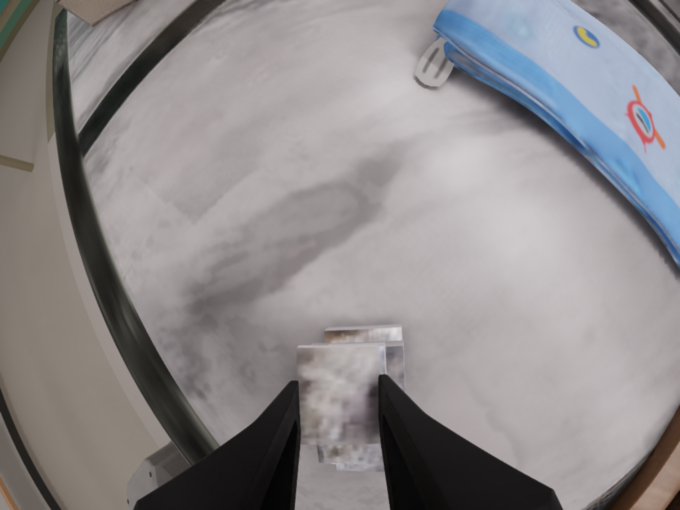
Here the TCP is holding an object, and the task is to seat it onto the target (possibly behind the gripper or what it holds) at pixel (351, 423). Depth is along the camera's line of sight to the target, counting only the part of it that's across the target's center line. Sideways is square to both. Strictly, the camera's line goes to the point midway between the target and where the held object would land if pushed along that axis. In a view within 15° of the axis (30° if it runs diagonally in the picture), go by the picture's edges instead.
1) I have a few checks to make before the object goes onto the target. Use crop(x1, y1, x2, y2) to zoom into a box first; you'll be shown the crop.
crop(210, 160, 540, 490)
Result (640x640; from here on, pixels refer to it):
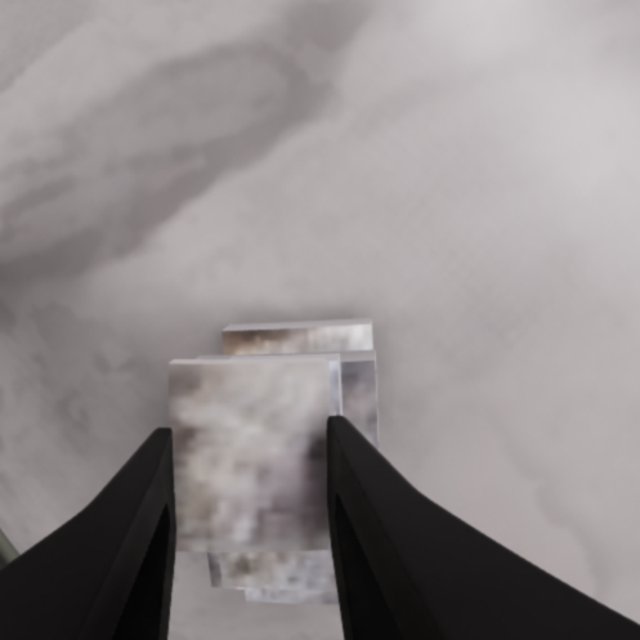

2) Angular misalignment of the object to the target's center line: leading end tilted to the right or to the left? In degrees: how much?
Left, 8°

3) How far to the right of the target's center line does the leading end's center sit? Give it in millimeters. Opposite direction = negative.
-10.6

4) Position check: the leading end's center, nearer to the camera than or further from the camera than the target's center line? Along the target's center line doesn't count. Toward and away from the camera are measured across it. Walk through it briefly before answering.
Leading end at (250, 451), target at (274, 510)
Gap along the axis ≈ 26.4 mm
Pushed straight on, it lands at (273, 409)
Its miss has a component of 92.3 px nearer to the camera
Scale that way ≈ 3.52 px/mm
Offset = 92.3 / 3.52 = 26.2 mm
Answer: Nearer

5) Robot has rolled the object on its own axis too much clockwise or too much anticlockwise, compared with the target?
clockwise

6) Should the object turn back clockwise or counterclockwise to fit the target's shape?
counterclockwise

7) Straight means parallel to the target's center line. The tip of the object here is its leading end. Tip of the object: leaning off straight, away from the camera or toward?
Away
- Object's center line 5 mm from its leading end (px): (249, 457)
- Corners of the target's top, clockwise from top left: (203, 416), (334, 416), (340, 591), (222, 586)
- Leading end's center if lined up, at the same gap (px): (252, 564)
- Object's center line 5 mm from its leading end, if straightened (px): (244, 460)
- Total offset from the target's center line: 28.3 mm
